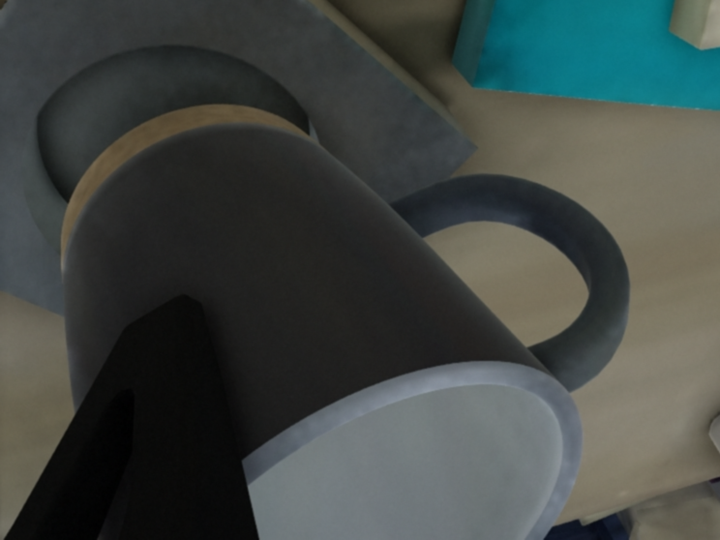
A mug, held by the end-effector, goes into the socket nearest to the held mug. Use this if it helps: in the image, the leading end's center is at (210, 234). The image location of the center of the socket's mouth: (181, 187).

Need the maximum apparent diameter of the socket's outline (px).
302 px

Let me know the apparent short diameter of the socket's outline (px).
254 px

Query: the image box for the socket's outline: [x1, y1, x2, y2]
[22, 45, 323, 299]

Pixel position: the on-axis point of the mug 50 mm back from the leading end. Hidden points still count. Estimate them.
(267, 353)

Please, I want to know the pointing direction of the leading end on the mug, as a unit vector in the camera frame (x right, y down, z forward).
[-0.42, -0.54, 0.73]

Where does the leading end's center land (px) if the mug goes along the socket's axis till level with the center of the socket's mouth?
(208, 211)

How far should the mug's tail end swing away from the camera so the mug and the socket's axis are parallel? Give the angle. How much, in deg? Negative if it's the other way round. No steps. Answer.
2.7

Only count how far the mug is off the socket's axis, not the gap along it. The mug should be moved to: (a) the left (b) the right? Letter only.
a

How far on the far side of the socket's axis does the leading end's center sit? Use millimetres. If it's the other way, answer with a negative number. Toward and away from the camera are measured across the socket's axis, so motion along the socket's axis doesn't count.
7.8

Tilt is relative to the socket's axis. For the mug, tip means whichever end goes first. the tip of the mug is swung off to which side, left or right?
left
